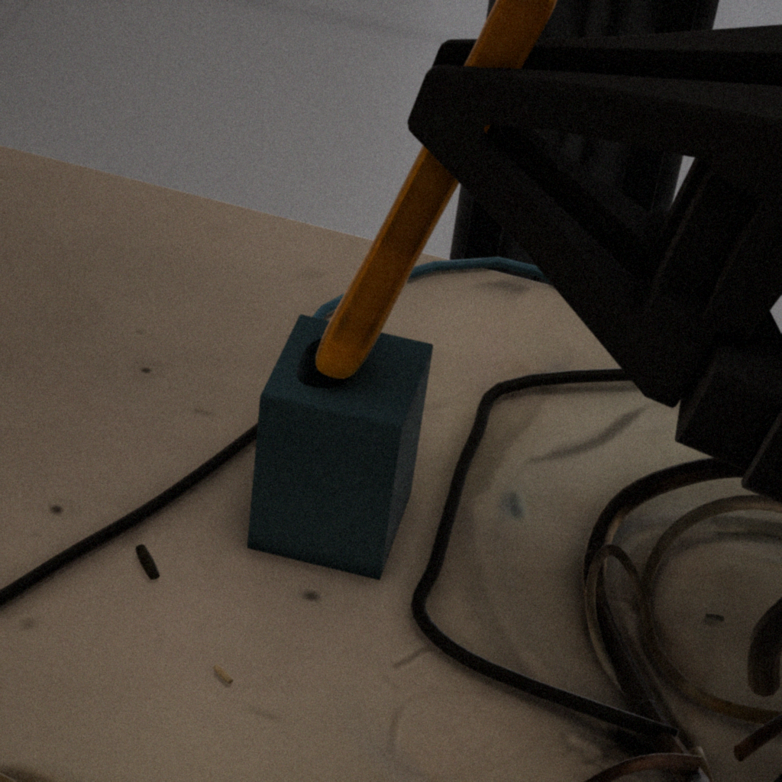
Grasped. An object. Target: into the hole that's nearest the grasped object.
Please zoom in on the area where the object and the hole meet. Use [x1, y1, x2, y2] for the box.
[260, 150, 580, 470]
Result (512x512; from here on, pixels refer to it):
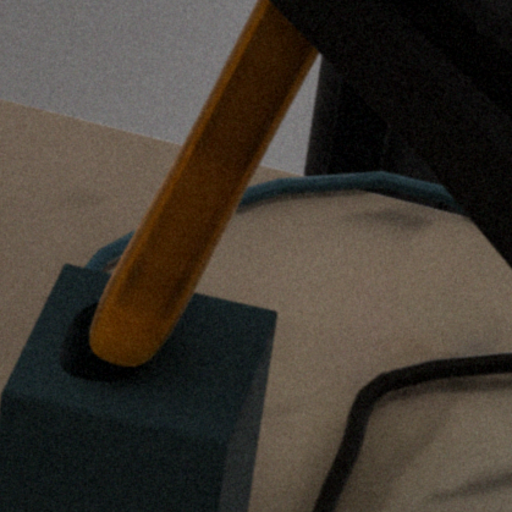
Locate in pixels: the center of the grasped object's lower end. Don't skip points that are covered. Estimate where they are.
(117, 346)
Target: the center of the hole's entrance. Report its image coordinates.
(108, 340)
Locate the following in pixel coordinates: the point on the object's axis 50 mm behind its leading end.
(267, 67)
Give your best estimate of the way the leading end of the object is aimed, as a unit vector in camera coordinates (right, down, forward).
[-0.41, 0.74, 0.54]
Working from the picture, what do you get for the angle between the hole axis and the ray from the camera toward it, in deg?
53 deg
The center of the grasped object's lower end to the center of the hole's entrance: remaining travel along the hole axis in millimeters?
1.3 mm
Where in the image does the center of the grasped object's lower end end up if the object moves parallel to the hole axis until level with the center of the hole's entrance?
(116, 354)
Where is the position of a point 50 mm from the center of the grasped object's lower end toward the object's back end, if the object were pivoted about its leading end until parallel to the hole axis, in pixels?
(151, 44)
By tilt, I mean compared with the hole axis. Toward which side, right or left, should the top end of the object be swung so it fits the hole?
left
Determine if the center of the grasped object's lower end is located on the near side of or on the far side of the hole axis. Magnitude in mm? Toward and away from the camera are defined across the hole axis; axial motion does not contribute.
Near side, 2.9 mm
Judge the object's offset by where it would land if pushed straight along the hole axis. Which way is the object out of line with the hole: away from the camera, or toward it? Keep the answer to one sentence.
It is out of line toward the camera.
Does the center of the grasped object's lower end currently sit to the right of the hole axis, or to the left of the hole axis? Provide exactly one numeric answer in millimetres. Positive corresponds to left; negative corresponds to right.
-1.3
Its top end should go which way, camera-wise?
Toward the camera.
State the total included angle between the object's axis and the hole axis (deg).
18 deg
